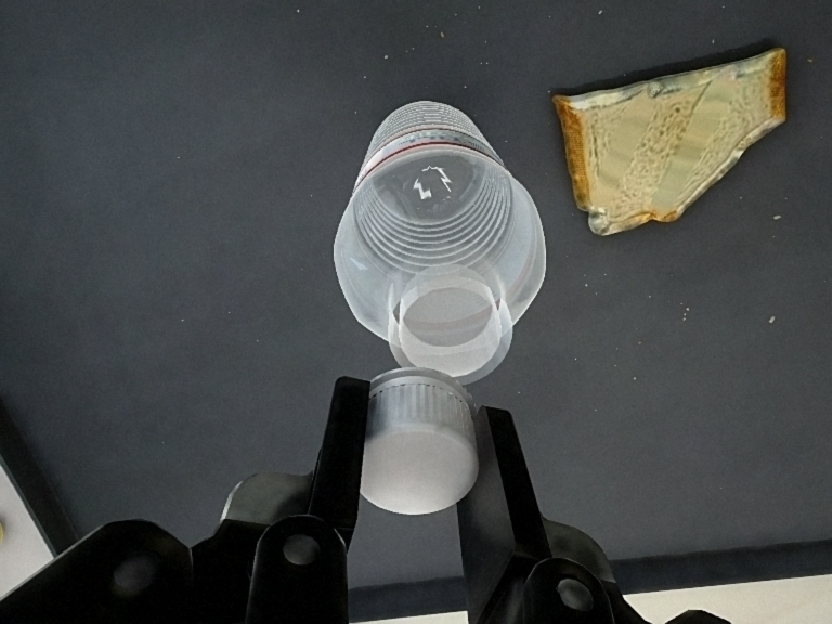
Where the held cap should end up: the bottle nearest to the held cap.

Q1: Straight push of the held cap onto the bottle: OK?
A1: Not yet. Swing the held cap's rear end 5 deg toward the viewer, pivoting on its leading end. Move the held cap 9.1 mm to the right and 16.4 mm toward the viewer. Then push it straight on.

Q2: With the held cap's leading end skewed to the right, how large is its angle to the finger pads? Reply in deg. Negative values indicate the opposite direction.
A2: 0
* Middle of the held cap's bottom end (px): (413, 416)
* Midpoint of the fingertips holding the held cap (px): (413, 424)
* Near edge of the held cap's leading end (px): (409, 365)
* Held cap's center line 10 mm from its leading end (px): (414, 449)
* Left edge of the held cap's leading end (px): (351, 419)
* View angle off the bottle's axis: 28 deg
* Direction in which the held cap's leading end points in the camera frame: [-0.01, -0.51, 0.86]
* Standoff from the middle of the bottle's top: 6.1 mm
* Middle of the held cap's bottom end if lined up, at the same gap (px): (452, 348)
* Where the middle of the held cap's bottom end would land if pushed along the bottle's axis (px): (413, 399)
